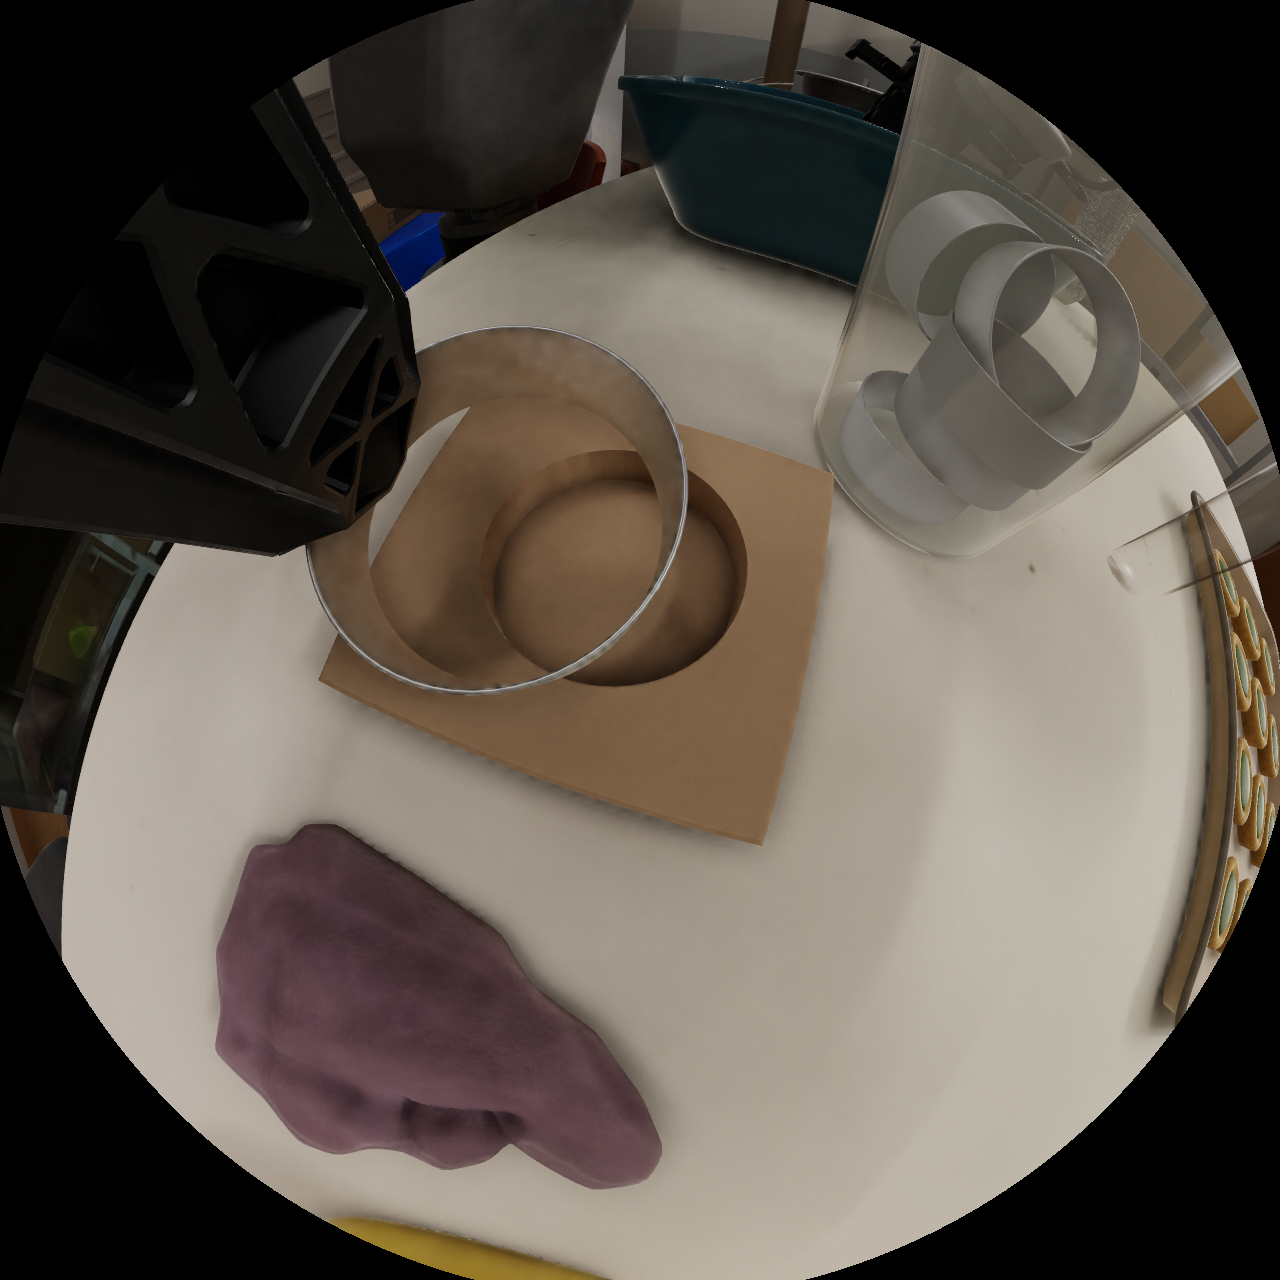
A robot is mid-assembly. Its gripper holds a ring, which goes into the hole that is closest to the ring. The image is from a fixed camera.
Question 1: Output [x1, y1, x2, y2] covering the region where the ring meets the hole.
[180, 210, 910, 940]
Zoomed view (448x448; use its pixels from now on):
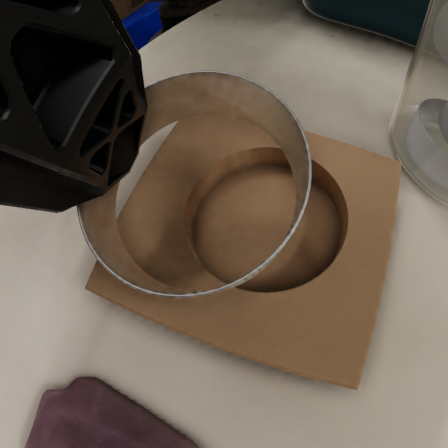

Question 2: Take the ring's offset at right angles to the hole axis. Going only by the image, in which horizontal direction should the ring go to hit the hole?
Rightward

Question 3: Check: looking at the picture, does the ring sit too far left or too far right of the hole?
Too far left

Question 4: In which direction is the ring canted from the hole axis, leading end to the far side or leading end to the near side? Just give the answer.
Far side

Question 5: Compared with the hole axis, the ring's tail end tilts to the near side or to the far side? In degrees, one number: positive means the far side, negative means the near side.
-15

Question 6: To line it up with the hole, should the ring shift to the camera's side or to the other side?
the other side

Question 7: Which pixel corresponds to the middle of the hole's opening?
(266, 209)

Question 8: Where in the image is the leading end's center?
(200, 194)

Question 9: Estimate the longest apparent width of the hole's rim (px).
164

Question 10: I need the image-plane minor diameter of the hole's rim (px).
144

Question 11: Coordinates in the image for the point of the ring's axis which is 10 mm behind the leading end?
(191, 179)

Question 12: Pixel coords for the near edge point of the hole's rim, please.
(286, 290)

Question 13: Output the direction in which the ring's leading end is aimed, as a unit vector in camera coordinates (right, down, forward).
[-0.09, 0.06, 0.99]

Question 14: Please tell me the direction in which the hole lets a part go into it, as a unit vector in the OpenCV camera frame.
[-0.04, 0.31, 0.95]

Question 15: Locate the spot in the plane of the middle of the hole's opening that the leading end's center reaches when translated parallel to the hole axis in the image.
(212, 225)

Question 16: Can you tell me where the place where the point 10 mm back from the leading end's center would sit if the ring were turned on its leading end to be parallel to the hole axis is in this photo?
(190, 169)
